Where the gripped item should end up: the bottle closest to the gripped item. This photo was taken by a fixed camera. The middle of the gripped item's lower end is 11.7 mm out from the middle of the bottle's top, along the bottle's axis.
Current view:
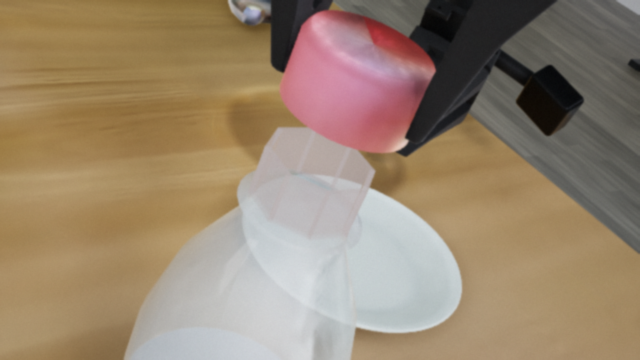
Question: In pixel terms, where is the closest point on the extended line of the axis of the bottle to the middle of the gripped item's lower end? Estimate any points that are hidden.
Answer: (338, 116)

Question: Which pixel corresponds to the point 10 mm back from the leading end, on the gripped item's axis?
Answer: (362, 72)

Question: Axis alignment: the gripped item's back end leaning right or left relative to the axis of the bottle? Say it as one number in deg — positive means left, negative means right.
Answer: -1

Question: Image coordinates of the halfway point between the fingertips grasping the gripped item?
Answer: (351, 98)

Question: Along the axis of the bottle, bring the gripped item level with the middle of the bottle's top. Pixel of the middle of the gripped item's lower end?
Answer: (327, 150)

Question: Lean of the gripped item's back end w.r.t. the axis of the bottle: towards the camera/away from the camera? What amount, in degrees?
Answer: 0 deg

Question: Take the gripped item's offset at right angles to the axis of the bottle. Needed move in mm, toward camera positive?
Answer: 5 mm

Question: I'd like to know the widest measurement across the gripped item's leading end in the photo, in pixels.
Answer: 140

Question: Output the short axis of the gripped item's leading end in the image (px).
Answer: 63

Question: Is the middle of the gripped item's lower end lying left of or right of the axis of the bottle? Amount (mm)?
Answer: 1 mm right

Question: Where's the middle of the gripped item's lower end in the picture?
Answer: (345, 109)

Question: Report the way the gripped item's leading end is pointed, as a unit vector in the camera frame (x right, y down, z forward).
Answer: [-0.35, 0.78, 0.52]

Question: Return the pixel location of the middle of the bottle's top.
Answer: (321, 158)
